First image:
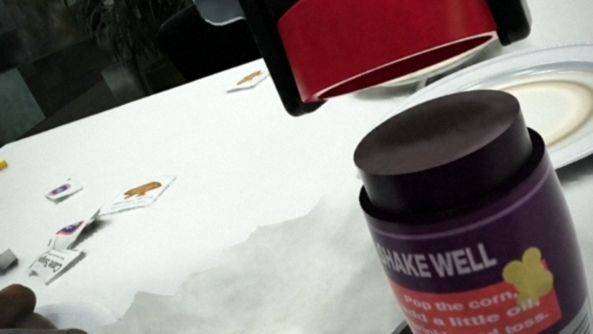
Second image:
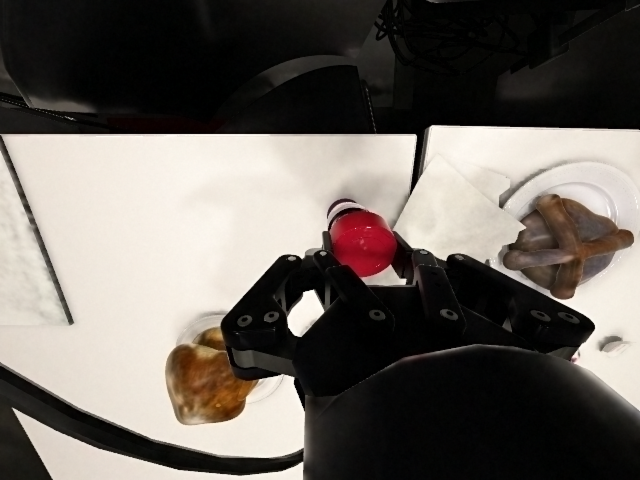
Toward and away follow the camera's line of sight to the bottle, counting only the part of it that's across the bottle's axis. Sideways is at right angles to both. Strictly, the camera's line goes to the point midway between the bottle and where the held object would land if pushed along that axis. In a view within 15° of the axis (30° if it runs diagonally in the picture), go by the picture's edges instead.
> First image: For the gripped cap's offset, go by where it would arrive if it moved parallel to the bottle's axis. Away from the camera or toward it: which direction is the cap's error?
Toward the camera.
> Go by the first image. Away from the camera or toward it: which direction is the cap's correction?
Away from the camera.
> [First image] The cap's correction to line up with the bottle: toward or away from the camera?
Away
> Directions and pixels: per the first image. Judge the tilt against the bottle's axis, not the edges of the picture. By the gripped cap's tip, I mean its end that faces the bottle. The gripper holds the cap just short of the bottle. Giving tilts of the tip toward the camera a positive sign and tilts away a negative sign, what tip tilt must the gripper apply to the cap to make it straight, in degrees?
-21°
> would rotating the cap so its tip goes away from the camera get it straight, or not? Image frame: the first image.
yes
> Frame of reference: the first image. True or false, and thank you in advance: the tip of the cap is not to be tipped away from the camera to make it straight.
False
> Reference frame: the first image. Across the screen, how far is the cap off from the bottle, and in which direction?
1.7 mm to the left
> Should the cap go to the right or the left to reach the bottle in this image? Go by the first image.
The right
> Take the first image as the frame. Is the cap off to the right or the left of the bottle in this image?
The left
